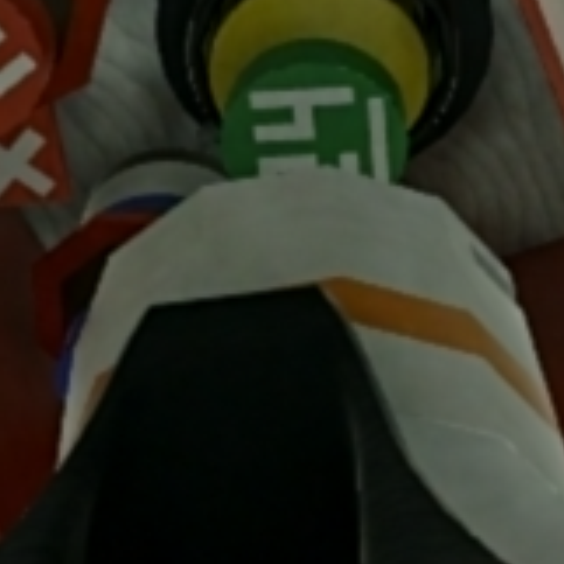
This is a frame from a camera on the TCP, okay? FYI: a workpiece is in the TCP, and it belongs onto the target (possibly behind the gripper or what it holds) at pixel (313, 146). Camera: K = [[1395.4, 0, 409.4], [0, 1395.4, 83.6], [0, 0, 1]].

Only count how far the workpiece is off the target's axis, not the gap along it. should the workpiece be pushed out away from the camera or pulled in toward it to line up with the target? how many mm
pulled in toward the camera, 4.1 mm
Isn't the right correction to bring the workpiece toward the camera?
Yes
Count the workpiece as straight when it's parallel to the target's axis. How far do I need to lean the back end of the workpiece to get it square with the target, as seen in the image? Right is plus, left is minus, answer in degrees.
-6°
